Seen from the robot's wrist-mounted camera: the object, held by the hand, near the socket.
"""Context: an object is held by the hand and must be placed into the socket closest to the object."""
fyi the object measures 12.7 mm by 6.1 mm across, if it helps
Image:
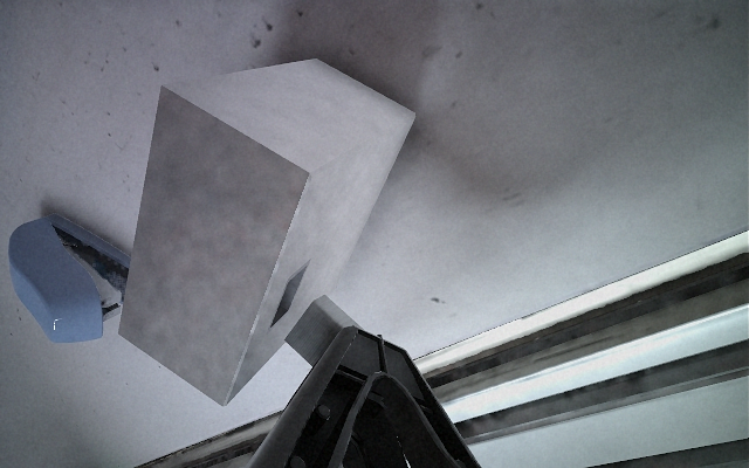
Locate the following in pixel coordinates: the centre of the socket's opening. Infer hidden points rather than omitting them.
(288, 297)
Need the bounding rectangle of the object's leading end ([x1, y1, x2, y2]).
[283, 294, 324, 341]
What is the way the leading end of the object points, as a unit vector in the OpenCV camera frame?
[-0.75, -0.64, 0.19]
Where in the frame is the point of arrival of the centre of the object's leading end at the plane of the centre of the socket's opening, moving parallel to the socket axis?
(283, 304)
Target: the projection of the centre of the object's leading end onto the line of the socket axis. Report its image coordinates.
(308, 310)
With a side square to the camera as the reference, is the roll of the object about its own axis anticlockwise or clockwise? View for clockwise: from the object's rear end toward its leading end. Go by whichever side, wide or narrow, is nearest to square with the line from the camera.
Anticlockwise
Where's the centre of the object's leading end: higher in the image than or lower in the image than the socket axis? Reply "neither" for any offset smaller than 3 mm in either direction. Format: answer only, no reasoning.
neither
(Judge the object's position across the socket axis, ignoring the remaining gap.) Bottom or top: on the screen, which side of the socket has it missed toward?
bottom
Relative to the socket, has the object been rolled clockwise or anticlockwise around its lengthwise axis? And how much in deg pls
15° clockwise
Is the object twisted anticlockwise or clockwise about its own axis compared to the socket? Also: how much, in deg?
15° clockwise
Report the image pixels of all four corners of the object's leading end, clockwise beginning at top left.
(313, 300), (324, 294), (295, 332), (283, 341)
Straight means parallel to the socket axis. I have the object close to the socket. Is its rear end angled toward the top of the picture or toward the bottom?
Bottom
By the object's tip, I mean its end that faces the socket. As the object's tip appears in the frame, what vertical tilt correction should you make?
Tip tilted down
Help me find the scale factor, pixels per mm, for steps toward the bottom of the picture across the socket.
4.4
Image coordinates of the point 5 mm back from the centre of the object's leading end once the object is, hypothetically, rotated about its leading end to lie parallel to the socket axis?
(322, 329)
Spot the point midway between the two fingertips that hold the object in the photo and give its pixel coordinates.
(359, 367)
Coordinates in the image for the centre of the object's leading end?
(304, 317)
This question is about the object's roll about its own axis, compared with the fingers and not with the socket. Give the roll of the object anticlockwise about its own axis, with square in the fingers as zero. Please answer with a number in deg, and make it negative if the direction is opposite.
-7
